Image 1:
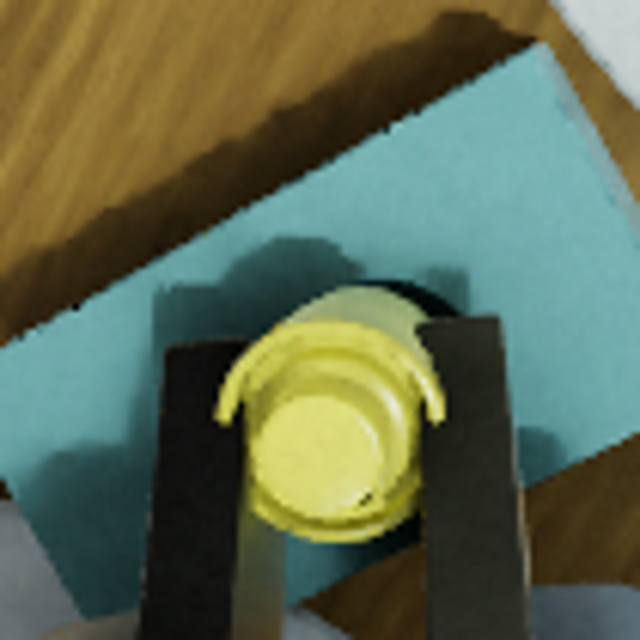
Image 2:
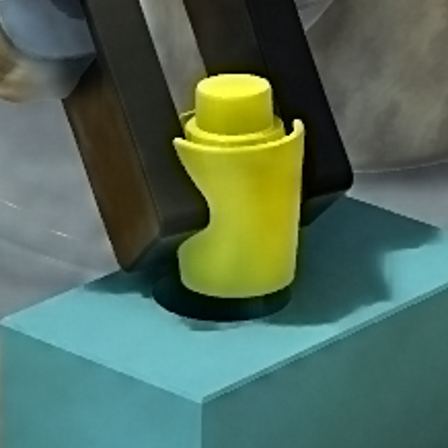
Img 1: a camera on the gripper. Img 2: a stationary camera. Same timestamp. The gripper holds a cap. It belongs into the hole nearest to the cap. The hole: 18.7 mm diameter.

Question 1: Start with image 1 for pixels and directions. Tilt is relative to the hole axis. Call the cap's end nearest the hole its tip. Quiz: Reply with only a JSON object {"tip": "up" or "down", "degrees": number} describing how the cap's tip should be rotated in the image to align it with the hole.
{"tip": "down", "degrees": 2.5}

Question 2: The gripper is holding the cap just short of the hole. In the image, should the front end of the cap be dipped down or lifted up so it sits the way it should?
down

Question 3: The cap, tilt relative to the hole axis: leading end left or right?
Left

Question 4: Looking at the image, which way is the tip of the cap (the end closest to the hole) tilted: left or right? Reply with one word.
left

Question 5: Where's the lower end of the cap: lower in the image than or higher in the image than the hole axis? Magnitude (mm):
Higher, 1.5 mm

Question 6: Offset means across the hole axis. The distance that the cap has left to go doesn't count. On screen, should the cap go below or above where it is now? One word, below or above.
below
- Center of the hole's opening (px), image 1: [385, 378]
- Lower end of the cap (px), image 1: [363, 368]
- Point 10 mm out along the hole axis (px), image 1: [368, 402]
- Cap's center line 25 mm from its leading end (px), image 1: [322, 447]
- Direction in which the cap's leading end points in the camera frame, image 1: [0.20, -0.14, 0.97]
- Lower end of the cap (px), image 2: [237, 277]
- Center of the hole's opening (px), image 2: [221, 293]
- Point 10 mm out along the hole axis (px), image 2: [224, 224]
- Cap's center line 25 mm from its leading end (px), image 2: [233, 100]
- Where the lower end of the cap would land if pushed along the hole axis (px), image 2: [237, 296]
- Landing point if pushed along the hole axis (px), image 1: [367, 362]

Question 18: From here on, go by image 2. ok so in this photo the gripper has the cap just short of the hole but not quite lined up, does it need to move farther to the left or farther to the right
farther to the left

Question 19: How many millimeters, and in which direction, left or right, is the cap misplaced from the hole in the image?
2.1 mm, right

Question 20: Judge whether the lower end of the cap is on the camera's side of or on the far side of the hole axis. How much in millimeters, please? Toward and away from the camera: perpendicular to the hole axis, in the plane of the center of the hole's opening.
Camera's side, 0.9 mm

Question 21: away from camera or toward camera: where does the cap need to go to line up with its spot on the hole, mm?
away from camera, 0.9 mm
